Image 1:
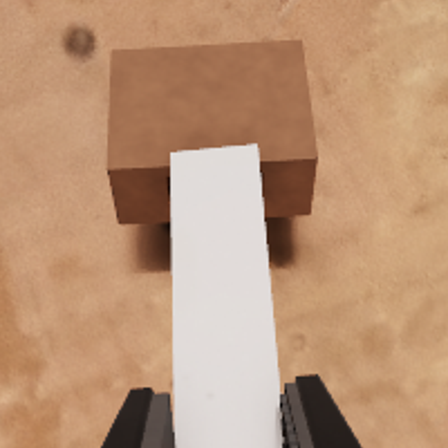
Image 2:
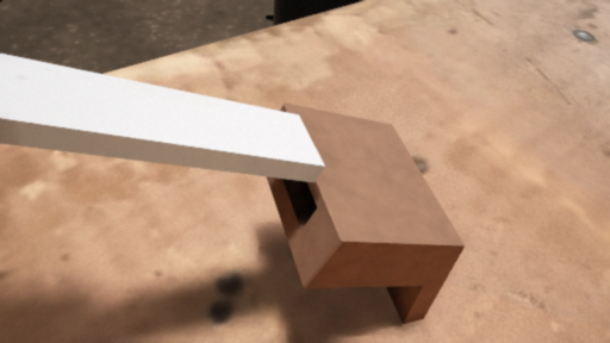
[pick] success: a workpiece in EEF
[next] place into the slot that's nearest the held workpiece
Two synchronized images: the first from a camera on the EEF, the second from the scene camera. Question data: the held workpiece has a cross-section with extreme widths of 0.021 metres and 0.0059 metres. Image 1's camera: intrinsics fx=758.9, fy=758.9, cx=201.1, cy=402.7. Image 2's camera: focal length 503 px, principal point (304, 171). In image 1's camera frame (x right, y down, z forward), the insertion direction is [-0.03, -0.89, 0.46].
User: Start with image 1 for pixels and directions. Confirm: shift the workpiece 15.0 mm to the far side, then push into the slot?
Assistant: No. Twist the workpiece 3° clockwise, as seen from its back end. Then make that move, and slide it straight in.
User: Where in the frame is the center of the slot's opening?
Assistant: (215, 187)
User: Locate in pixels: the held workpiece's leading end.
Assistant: (214, 157)
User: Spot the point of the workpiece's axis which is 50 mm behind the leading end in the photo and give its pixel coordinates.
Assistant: (223, 328)
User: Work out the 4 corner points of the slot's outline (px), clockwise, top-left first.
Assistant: (166, 176), (263, 171), (262, 198), (169, 203)
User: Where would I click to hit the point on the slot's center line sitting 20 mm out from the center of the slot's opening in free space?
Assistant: (218, 247)
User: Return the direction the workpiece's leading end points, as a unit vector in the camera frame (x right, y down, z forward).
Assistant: [-0.03, -0.88, 0.48]
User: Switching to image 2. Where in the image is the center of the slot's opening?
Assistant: (296, 185)
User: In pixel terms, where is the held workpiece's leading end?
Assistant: (306, 147)
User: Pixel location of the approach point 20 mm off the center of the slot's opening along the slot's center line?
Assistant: (232, 179)
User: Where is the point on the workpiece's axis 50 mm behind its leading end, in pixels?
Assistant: (112, 115)
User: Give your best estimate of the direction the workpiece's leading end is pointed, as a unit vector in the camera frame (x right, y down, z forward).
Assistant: [0.84, 0.12, 0.53]
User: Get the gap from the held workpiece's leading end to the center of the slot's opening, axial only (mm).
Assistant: 4.5 mm
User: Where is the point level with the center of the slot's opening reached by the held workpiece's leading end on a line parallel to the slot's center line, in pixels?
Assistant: (320, 149)
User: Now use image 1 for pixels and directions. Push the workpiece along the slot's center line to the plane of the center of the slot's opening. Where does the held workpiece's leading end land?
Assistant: (214, 144)
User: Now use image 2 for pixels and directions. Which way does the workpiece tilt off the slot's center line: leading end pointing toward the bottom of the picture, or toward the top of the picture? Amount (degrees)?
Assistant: down, 1°
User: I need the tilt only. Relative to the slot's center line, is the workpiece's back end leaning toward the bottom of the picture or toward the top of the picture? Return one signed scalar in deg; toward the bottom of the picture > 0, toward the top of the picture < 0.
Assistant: -1
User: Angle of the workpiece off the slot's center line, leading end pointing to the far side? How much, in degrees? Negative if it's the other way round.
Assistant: 1
